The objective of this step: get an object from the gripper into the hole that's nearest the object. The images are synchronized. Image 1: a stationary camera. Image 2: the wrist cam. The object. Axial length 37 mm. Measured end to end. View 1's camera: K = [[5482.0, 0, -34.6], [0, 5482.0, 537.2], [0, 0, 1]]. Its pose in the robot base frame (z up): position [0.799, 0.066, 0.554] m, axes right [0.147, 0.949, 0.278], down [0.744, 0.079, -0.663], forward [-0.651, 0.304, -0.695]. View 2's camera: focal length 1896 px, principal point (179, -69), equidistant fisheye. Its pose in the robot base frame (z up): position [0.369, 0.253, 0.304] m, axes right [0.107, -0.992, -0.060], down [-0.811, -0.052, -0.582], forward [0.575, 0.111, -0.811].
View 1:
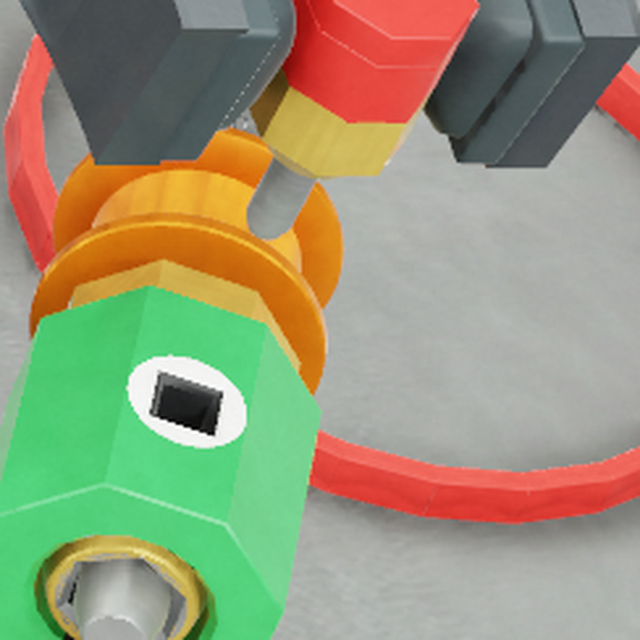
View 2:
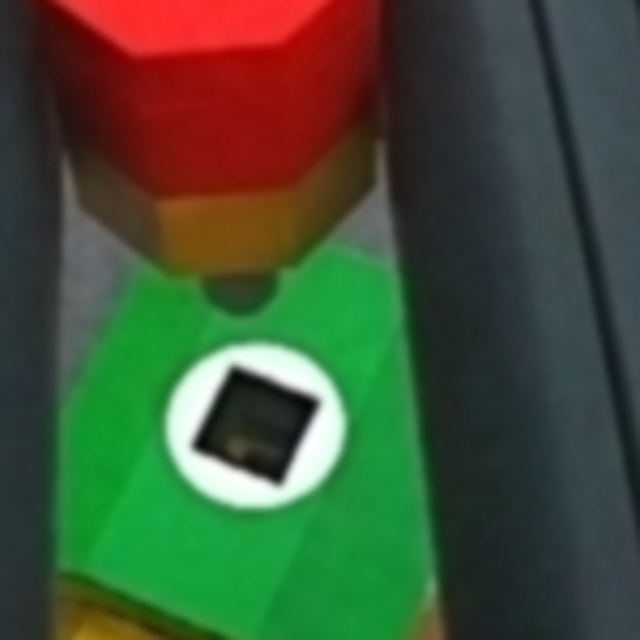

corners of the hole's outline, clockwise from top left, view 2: (234, 369), (315, 402), (278, 480), (195, 446)
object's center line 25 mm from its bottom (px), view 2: (215, 61)
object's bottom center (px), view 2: (241, 294)
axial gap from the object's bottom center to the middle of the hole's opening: 24.9 mm
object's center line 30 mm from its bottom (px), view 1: (370, 27)
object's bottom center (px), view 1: (262, 228)
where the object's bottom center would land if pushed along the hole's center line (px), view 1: (187, 396)
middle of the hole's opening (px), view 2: (255, 424)
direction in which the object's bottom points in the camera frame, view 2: [0.08, 0.63, 0.77]
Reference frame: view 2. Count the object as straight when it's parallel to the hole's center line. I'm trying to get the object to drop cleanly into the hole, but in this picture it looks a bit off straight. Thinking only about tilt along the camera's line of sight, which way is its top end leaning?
Away from the camera
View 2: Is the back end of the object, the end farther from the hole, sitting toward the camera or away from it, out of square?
Away from it
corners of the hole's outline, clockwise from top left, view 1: (162, 370), (221, 390), (212, 433), (152, 412)
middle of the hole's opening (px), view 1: (187, 401)
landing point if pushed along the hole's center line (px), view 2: (252, 434)
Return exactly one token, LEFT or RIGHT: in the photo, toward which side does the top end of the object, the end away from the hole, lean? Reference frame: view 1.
RIGHT
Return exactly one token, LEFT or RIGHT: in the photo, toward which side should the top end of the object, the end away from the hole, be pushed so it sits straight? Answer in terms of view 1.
LEFT
